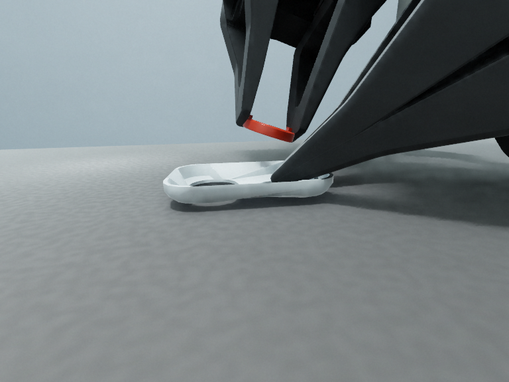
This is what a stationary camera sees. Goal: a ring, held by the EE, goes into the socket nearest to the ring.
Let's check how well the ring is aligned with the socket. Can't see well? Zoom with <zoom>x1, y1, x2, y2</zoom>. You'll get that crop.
<zoom>90, 80, 380, 370</zoom>
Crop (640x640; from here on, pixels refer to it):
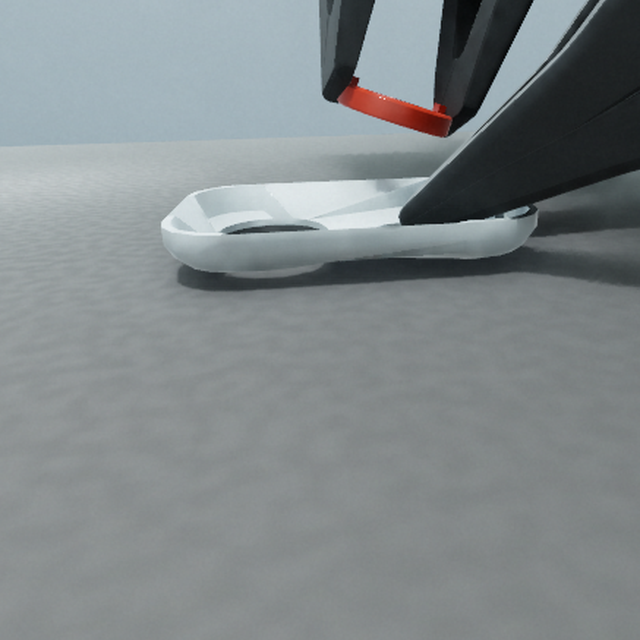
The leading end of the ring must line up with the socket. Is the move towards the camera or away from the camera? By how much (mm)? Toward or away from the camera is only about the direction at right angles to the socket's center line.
25.3 mm towards
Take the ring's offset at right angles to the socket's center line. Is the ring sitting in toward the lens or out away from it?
out
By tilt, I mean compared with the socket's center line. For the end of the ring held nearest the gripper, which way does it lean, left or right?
right
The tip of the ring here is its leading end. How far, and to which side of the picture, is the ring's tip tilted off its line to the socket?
18.6° to the left
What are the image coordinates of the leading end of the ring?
(389, 119)
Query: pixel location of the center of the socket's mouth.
(348, 202)
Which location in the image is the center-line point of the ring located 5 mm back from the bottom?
(397, 93)
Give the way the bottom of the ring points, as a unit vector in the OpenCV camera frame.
[-0.30, 0.92, 0.27]
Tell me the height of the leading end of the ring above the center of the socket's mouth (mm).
11.3
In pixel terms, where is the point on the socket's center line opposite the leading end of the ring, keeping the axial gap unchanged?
(346, 129)
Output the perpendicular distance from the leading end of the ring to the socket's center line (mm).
26.4
